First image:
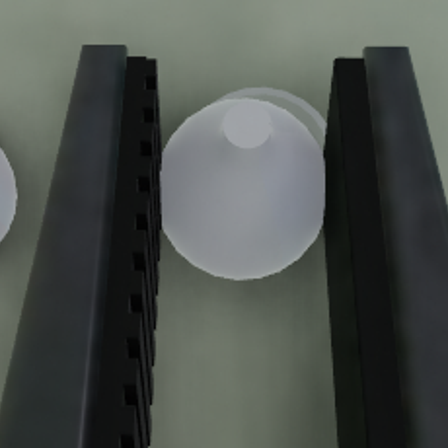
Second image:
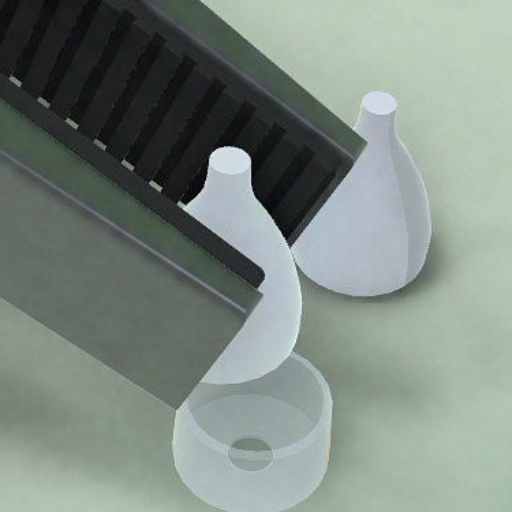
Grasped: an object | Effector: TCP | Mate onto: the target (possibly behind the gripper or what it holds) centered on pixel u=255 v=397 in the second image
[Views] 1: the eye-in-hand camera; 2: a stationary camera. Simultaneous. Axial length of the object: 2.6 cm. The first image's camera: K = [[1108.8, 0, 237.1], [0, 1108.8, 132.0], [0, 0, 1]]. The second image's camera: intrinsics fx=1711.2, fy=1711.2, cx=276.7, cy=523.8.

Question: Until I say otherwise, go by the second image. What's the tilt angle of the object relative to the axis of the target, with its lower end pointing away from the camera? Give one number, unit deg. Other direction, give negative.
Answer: -1

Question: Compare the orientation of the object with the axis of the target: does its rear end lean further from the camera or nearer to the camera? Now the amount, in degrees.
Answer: 1° further

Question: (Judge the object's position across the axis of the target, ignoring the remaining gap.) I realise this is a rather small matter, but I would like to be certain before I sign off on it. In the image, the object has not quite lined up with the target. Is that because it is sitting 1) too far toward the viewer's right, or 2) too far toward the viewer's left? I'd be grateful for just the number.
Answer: 2

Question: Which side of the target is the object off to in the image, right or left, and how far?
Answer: Left, 5.2 mm

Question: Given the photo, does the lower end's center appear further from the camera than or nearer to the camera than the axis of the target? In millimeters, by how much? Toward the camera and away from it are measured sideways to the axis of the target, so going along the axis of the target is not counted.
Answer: 5.2 mm further

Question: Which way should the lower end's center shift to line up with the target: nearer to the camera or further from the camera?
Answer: nearer

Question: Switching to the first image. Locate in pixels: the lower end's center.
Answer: (241, 197)

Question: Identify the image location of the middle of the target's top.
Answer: (261, 158)

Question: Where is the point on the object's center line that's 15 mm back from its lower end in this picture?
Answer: (245, 159)

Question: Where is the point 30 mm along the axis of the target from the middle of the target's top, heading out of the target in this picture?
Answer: (279, 68)

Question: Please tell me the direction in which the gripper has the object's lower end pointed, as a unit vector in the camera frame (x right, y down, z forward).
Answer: [-0.02, 0.32, 0.95]

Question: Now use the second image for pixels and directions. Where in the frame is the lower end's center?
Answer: (218, 325)

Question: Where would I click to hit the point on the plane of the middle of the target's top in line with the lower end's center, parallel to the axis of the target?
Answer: (216, 363)

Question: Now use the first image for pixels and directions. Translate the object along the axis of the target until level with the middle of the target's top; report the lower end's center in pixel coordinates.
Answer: (239, 212)
